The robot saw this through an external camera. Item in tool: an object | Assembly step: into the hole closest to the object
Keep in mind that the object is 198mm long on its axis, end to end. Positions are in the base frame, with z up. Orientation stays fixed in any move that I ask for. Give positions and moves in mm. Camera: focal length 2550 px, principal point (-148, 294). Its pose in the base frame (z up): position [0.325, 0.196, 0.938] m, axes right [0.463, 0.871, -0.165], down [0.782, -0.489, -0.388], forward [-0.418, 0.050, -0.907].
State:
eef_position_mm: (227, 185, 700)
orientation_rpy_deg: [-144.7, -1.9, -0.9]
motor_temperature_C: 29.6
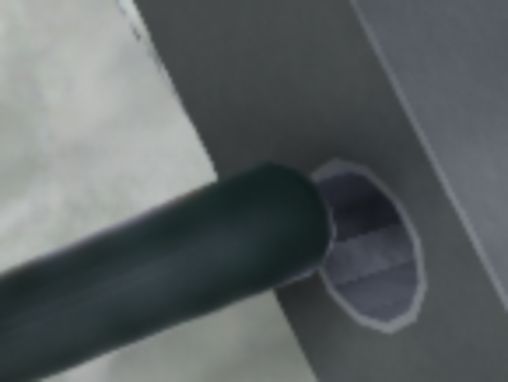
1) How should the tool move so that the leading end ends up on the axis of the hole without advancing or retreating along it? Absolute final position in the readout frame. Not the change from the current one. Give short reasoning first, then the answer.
Now at (227, 185, 700)
Move by (7, 0, 0)
x: 227 + 7 = 234
y: 185 + 0 = 185
z: 700 + 0 = 700
So: (234, 185, 700)
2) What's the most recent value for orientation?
[-144.7, -1.9, -0.9]
